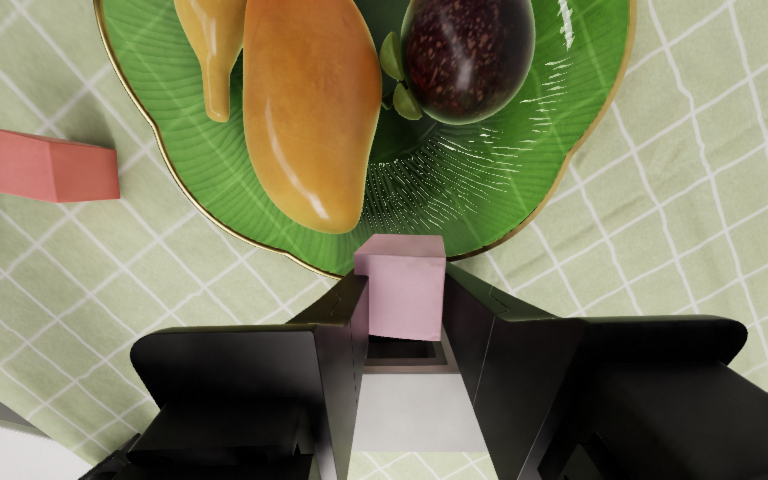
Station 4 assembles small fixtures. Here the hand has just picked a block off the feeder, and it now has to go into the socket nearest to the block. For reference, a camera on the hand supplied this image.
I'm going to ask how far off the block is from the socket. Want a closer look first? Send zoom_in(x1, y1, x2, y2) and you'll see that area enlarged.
zoom_in(280, 200, 560, 480)
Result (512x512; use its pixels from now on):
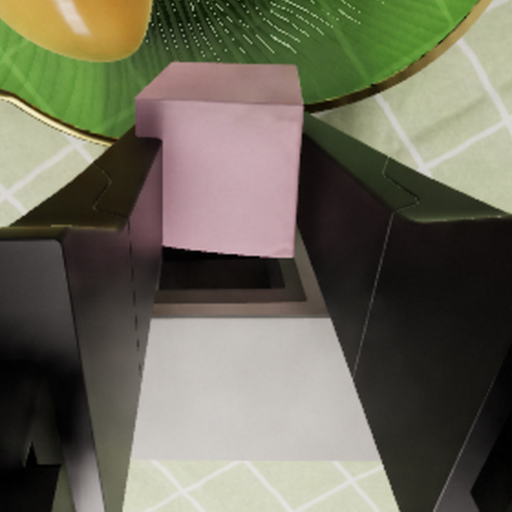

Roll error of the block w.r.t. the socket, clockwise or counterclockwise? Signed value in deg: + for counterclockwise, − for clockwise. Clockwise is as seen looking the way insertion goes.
-11

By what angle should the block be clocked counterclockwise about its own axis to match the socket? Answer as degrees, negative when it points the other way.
+11

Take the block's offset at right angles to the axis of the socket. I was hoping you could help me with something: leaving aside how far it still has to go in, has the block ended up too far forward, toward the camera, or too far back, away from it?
forward

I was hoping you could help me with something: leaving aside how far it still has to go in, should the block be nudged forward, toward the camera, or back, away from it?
back

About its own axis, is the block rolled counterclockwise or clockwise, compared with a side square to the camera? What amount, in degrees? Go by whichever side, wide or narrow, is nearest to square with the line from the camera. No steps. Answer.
Clockwise, 8°

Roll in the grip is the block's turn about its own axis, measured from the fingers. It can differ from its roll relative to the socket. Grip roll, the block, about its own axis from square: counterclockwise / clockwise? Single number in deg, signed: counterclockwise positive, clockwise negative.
-14

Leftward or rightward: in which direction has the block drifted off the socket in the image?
Rightward
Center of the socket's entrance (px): [214, 243]
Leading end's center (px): [224, 209]
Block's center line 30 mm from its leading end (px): [224, 94]
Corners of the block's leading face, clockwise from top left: [176, 172], [291, 182], [293, 263], [139, 244]
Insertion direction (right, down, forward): [0.03, 0.97, 0.24]
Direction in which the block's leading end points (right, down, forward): [0.02, 0.97, 0.24]
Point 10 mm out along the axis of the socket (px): [213, 212]
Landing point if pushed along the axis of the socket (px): [225, 272]
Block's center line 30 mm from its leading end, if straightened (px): [223, 94]
